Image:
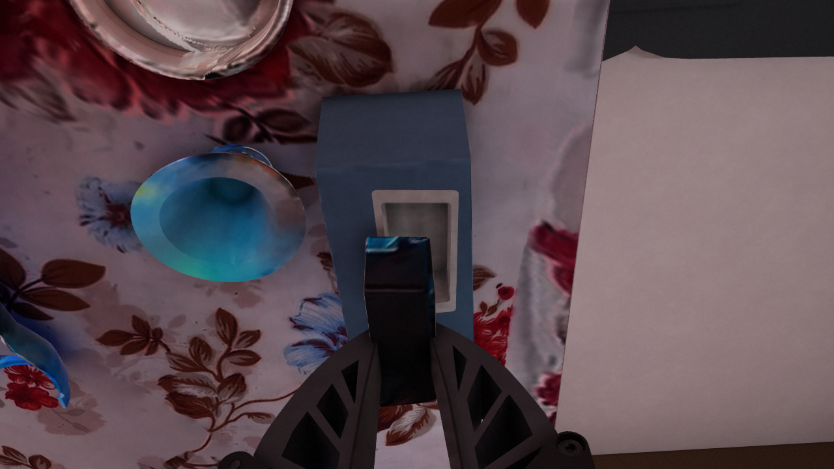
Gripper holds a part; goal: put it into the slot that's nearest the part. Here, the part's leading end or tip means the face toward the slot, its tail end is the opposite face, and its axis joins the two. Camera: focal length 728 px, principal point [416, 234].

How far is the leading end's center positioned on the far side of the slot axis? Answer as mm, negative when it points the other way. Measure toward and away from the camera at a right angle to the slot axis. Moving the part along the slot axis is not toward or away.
2.0

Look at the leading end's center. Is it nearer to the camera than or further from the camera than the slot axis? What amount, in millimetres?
further, 2.0 mm

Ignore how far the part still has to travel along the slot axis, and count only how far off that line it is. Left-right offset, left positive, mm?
5.6 mm

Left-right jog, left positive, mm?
-5.6 mm

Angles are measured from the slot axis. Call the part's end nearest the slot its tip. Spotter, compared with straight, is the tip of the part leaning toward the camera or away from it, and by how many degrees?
Away from the camera, 8°

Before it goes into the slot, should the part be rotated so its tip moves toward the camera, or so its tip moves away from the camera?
It should be rotated so its tip moves toward the camera.
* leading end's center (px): [403, 291]
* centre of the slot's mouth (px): [420, 256]
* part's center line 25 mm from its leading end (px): [405, 348]
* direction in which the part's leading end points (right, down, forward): [-0.03, -0.56, 0.83]
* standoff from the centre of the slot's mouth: 13.2 mm
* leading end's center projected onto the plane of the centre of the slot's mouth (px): [403, 261]
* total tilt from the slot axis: 8 degrees
